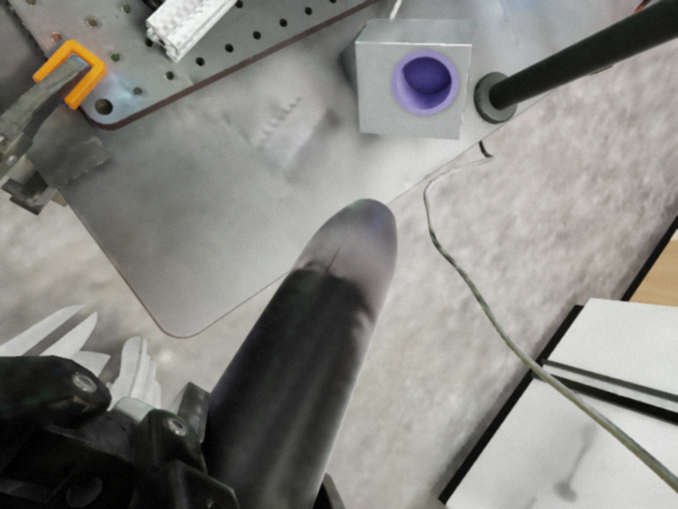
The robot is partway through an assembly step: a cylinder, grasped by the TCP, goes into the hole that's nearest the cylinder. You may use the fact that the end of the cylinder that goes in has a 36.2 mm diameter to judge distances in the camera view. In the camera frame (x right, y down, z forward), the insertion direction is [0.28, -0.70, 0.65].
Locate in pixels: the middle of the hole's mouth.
(423, 84)
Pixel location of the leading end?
(370, 219)
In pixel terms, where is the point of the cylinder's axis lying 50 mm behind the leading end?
(335, 290)
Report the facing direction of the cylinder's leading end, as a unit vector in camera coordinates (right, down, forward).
[0.33, -0.61, 0.72]
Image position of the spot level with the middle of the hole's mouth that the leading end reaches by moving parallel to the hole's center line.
(420, 82)
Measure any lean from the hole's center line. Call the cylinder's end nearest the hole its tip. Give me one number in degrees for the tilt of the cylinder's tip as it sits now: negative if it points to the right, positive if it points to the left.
-4°
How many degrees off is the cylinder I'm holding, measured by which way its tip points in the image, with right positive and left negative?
4°
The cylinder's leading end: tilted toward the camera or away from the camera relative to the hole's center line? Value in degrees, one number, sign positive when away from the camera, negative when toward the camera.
+6
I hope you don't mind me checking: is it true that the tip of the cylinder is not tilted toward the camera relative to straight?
Yes
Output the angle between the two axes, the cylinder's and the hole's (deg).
7°
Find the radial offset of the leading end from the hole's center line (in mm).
2.9 mm
